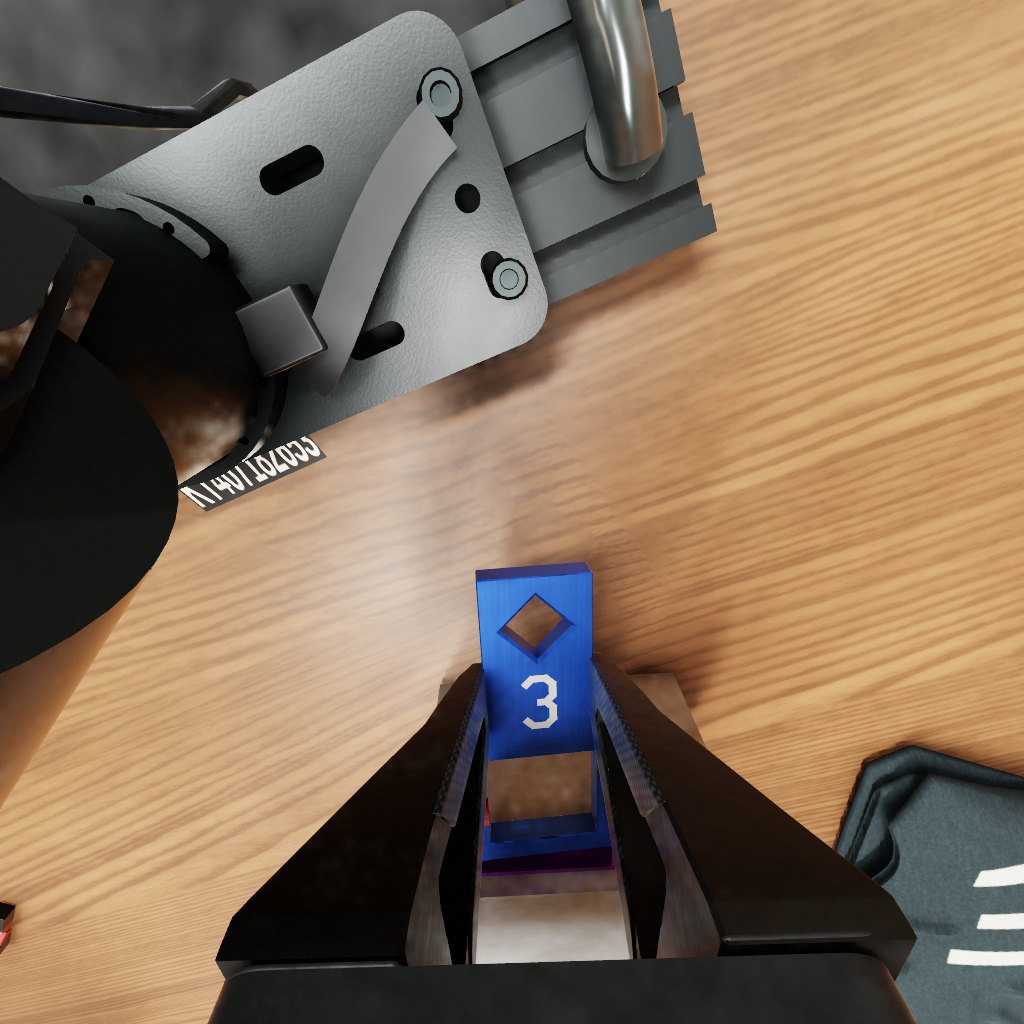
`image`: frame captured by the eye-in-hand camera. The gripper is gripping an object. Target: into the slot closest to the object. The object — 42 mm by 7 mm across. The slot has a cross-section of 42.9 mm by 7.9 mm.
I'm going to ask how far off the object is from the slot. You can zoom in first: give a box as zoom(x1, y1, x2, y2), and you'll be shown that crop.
zoom(280, 480, 790, 990)
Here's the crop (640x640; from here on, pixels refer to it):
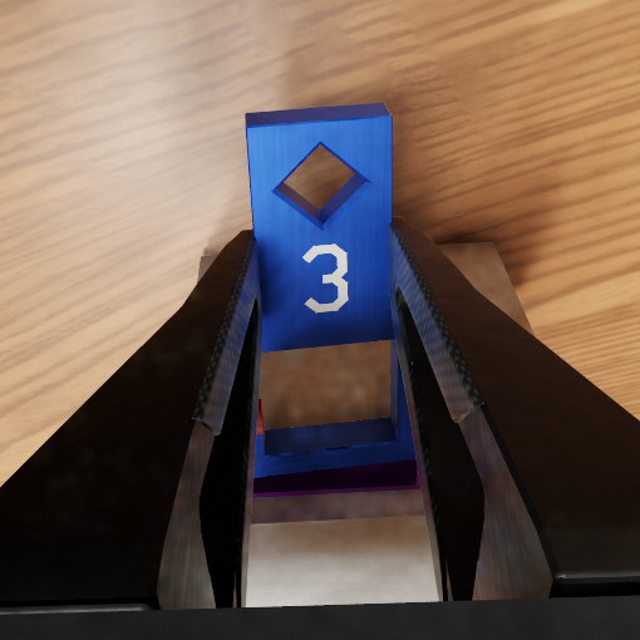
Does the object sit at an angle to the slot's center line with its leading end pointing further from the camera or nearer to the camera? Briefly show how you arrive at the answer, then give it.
If it were straight, the object would be seen about 32° from end-on
It's seen about 40° from end-on
Its rear end leans 40 - 32 = 8° further from the camera, so its leading end points nearer to the camera
Final answer: nearer
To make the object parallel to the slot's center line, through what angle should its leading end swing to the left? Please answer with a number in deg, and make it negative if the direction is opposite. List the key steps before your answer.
Leading end at (330, 455)
50 mm back along its center line: (323, 272)
If it were straight, that would be at (326, 296)
The difference has a component of 2.3 px to the left
At about 4.89 px/mm, that's 2.3 / 4.89 = 0.5 mm
Its rear end leans asin(0.5 / 50) = 1° that way, so its leading end points to the right
Final answer: 1
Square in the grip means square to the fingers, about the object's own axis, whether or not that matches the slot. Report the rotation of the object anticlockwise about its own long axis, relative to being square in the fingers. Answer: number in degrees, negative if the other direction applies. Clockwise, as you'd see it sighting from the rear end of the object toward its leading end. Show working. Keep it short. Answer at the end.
Across its leading end, its midline runs from (240, 465) to (419, 445)
Square in the fingers, that would run from (240, 458) to (421, 452)
So it's rolled about 5° anticlockwise
Final answer: 5
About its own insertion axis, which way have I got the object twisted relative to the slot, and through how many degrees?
Counterclockwise, through 4 degrees.
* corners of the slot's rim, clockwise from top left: (239, 458), (417, 449), (424, 484), (237, 493)
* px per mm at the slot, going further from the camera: 4.4
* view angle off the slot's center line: 31°
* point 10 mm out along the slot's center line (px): (329, 443)
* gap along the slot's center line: 4.9 mm
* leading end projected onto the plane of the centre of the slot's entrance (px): (330, 469)
